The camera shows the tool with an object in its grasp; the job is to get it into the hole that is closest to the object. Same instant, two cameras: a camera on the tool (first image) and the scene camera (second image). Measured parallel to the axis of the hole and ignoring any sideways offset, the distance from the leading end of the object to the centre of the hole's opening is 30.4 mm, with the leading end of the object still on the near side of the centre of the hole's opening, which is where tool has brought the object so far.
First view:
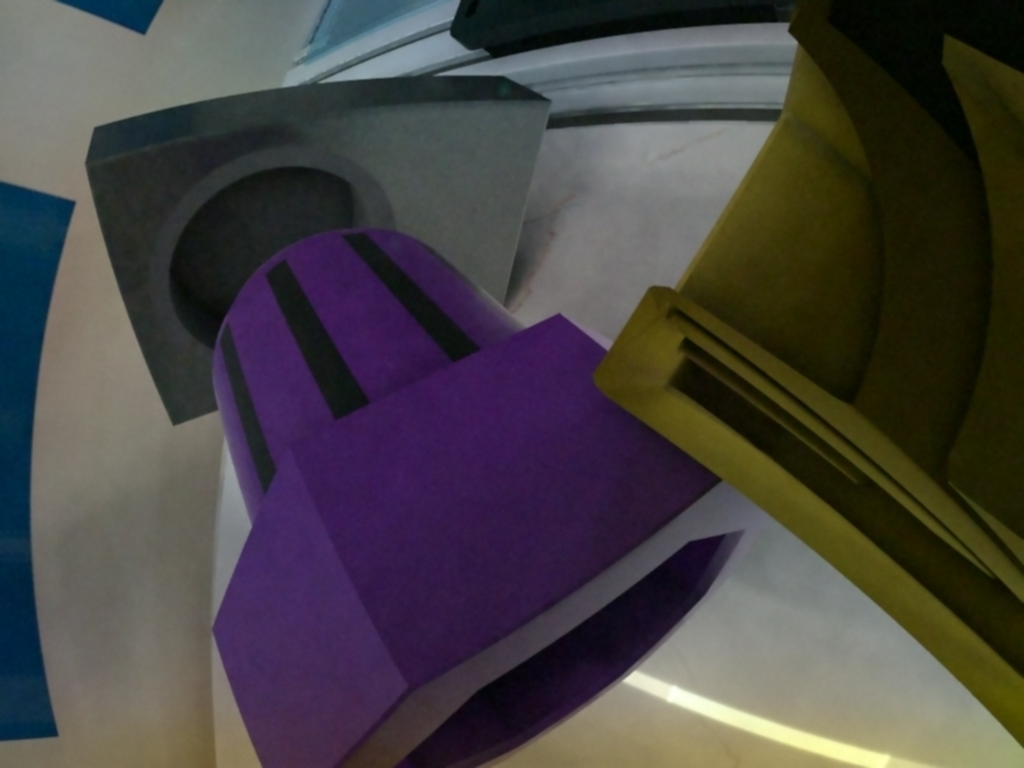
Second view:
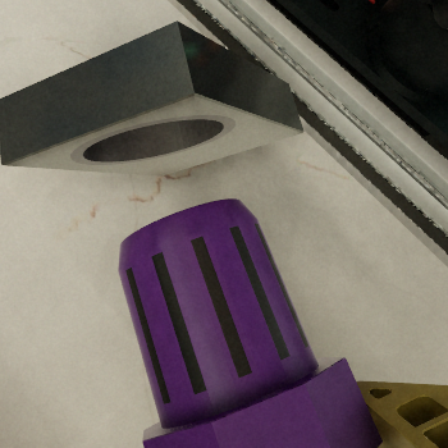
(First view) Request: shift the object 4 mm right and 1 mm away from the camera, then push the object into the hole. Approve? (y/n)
No. That move goes the wrong way. Swing the object's tail end 10° away from the camera, pivoting on its leading end. Shift the object 4 mm left and 1 mm away from the camera. Then slide it straight in.
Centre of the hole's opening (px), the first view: [278, 271]
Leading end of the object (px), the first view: [336, 339]
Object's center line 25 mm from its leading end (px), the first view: [384, 416]
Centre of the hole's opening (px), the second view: [154, 142]
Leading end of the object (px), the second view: [181, 224]
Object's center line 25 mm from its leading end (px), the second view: [206, 297]
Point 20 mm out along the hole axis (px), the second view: [165, 196]
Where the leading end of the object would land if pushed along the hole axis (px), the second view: [163, 141]
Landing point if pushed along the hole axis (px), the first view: [294, 260]
